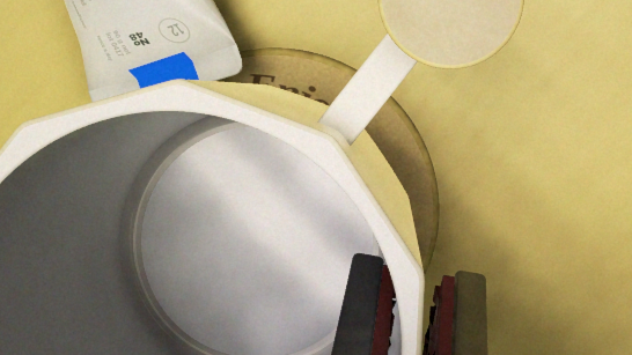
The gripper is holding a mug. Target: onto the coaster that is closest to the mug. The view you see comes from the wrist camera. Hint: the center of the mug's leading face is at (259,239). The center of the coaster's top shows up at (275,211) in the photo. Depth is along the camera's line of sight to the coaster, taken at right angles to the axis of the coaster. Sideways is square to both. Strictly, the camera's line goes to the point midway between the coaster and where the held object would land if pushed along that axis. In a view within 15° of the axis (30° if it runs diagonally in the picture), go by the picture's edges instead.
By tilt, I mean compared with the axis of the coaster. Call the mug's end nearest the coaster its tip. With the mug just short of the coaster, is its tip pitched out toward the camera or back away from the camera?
Back away from the camera
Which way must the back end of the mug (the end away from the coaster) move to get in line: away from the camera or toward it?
Away from the camera
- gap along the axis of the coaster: 29.7 mm
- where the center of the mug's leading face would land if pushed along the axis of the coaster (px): (276,210)
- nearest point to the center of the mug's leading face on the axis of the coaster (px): (258,240)
